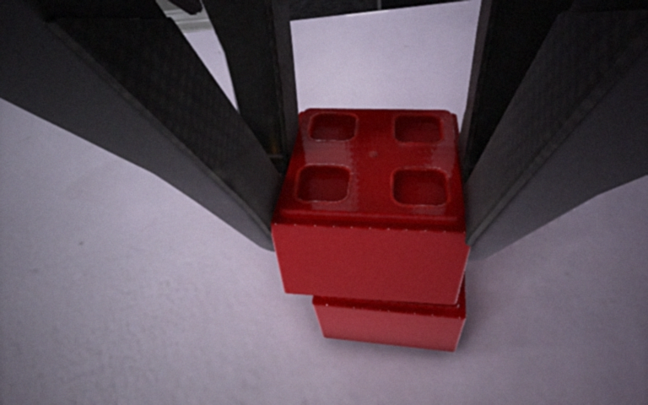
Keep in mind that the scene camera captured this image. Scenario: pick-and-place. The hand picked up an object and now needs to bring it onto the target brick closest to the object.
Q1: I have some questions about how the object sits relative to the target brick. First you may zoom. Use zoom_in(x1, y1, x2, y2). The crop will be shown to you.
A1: zoom_in(200, 50, 550, 400)
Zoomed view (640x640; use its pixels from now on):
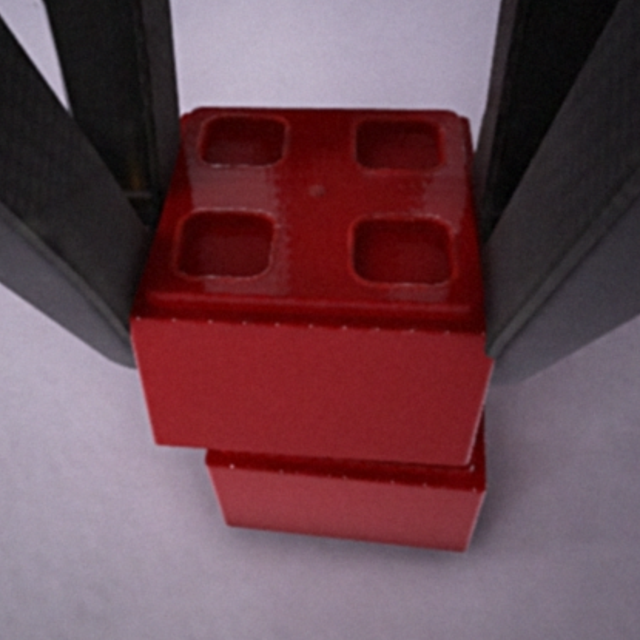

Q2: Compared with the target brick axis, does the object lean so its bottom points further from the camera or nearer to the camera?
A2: Nearer

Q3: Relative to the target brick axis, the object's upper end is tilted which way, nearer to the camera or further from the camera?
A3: Further

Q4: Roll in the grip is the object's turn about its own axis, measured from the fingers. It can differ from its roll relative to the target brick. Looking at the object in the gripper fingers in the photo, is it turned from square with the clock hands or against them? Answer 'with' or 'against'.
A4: against

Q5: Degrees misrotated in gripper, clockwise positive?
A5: -2.3°

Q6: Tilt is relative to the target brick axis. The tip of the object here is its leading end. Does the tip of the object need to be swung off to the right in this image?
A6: Yes.

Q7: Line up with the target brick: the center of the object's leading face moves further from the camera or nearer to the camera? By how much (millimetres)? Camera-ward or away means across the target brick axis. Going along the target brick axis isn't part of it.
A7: Further, 2 mm

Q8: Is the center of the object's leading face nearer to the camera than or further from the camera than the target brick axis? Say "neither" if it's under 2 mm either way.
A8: Nearer

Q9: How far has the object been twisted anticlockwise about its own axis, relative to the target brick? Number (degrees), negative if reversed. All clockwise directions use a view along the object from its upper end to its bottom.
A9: +3.0

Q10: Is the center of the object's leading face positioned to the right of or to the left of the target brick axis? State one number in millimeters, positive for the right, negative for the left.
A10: -4

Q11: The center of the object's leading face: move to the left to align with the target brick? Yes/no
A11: No
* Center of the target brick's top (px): (350, 349)
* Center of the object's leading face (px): (314, 337)
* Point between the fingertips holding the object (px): (314, 329)
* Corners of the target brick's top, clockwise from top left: (248, 251), (472, 261), (476, 473), (213, 448)
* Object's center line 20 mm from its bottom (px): (316, 198)
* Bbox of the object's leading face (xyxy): [152, 239, 469, 467]
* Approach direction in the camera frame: [0.12, 0.60, 0.79]
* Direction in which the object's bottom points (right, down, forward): [0.06, 0.71, 0.70]
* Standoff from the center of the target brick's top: 7 mm
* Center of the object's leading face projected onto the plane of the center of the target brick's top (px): (316, 368)
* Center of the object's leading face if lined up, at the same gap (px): (349, 318)
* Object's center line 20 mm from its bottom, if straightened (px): (305, 219)
